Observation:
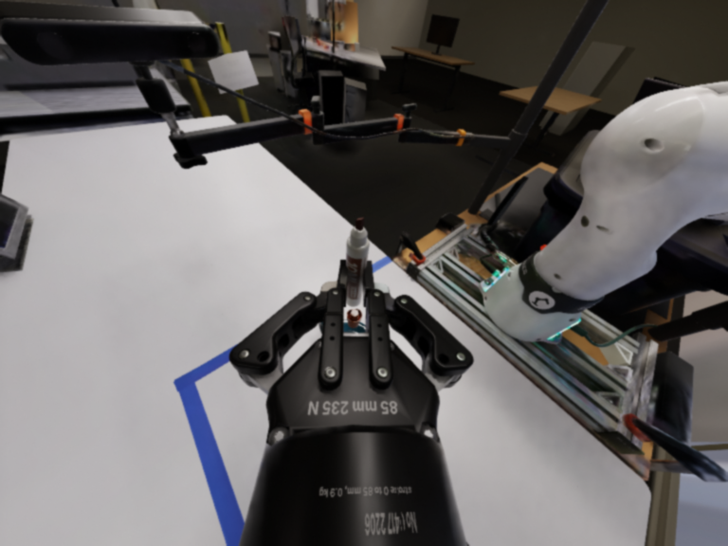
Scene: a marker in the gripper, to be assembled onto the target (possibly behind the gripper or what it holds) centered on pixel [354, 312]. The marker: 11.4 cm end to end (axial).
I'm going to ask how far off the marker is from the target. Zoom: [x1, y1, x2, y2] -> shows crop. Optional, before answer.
[320, 260, 420, 360]
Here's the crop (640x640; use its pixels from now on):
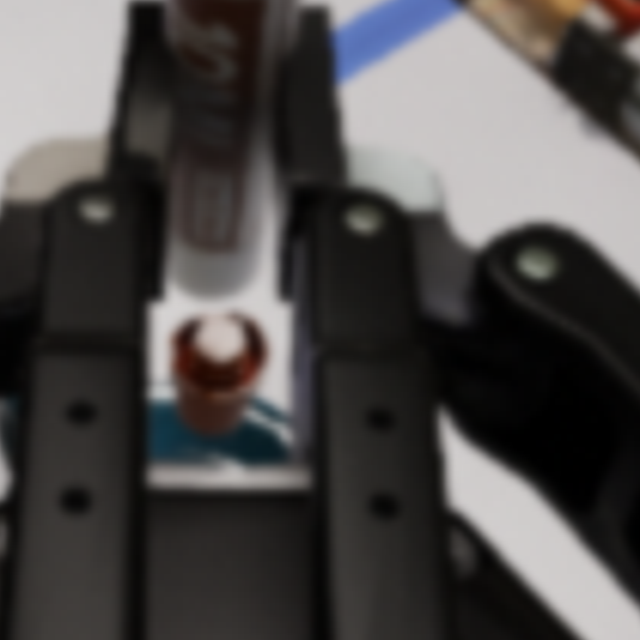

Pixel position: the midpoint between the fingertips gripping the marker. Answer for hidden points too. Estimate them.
[226, 58]

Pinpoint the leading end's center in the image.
[211, 254]

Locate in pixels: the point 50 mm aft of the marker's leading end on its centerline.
[225, 87]

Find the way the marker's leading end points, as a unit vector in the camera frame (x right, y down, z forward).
[-0.08, 0.57, 0.82]

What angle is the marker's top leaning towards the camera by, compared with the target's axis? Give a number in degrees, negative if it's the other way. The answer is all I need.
3

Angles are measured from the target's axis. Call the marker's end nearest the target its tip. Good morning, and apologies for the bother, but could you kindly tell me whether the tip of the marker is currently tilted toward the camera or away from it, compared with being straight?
Away

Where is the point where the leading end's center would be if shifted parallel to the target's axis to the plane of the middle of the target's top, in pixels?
[203, 326]

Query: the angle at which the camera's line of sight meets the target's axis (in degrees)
28°

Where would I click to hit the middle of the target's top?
[221, 338]
